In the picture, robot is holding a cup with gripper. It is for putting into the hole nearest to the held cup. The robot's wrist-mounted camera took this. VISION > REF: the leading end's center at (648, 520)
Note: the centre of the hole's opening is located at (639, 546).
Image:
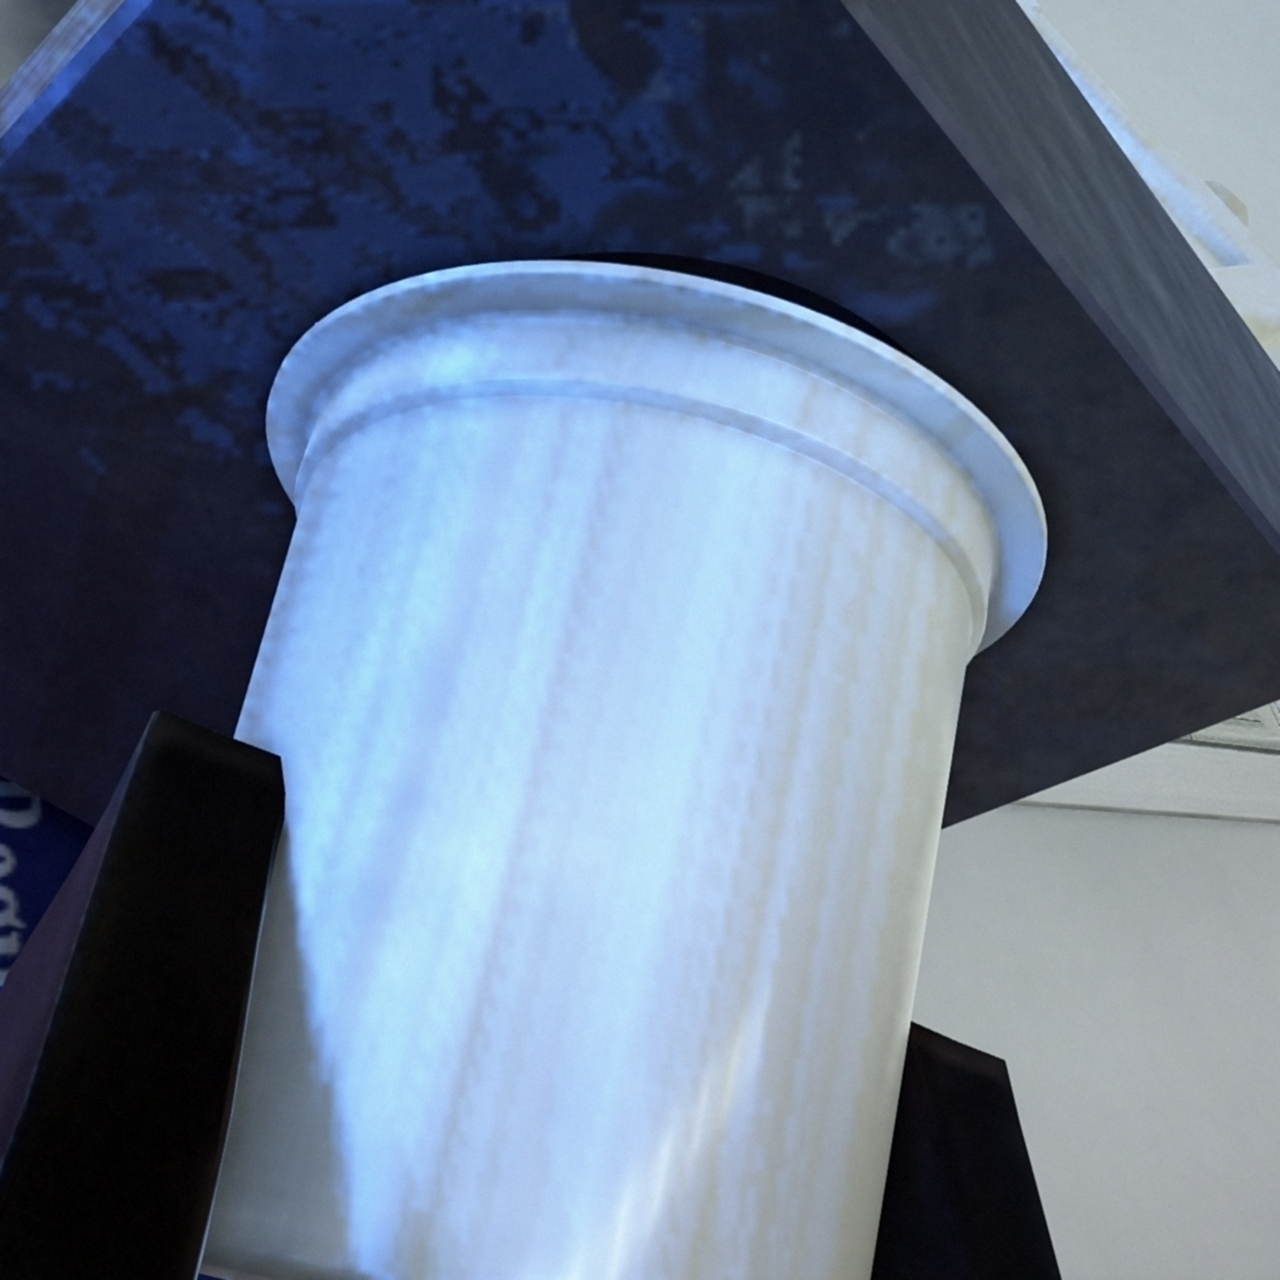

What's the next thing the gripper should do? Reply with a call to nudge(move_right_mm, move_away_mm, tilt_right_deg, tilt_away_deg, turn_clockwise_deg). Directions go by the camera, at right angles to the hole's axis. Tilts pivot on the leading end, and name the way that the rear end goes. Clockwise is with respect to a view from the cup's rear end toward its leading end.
nudge(-0.3, 11.6, 5, -16, 0)
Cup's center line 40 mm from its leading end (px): (495, 1186)
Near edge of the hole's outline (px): (674, 252)
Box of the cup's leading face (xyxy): [269, 258, 1047, 691]
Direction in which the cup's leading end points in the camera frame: [0.20, -0.88, 0.43]
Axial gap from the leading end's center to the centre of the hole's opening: 9 mm
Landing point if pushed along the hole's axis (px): (659, 424)
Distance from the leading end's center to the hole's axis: 12 mm
